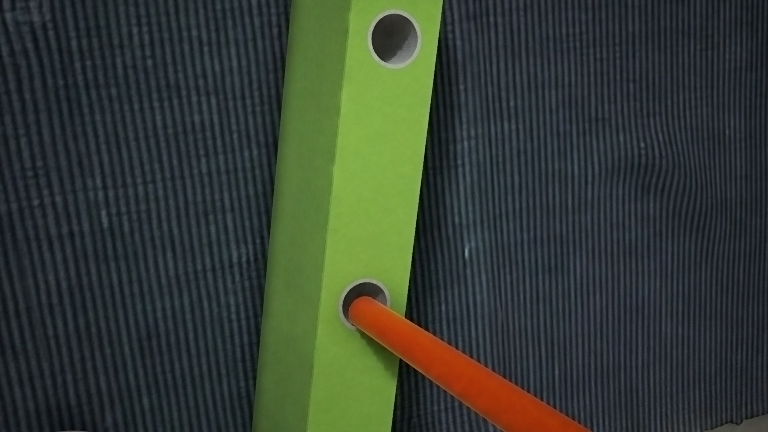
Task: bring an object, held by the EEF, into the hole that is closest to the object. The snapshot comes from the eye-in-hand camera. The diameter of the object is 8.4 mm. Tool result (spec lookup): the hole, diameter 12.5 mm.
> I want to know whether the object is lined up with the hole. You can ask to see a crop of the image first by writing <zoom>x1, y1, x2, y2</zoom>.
<zoom>310, 260, 410, 360</zoom>
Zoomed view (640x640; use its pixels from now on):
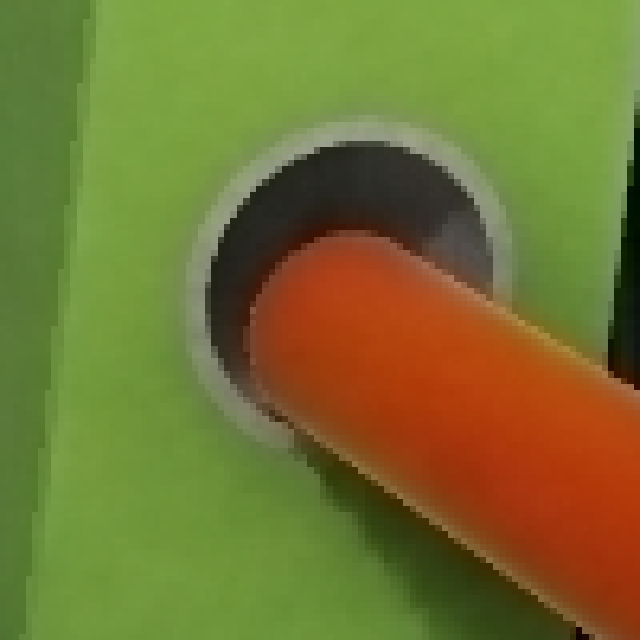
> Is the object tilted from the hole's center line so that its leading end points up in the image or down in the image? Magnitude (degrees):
1° down
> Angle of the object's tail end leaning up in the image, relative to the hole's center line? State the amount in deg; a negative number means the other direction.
+1
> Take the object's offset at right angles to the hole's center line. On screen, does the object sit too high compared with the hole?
No
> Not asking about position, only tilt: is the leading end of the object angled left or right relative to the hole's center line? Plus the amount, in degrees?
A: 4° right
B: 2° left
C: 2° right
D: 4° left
D
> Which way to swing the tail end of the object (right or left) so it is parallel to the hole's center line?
Left
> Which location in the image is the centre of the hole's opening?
(351, 288)
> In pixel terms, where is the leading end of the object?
(338, 328)
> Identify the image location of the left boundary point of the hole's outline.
(206, 305)
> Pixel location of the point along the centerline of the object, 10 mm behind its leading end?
(441, 396)
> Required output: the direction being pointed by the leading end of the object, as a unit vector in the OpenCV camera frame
[-0.43, -0.16, 0.89]
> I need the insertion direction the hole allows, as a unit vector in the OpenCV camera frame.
[-0.36, -0.18, 0.92]
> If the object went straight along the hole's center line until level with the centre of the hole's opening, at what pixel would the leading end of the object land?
(329, 321)
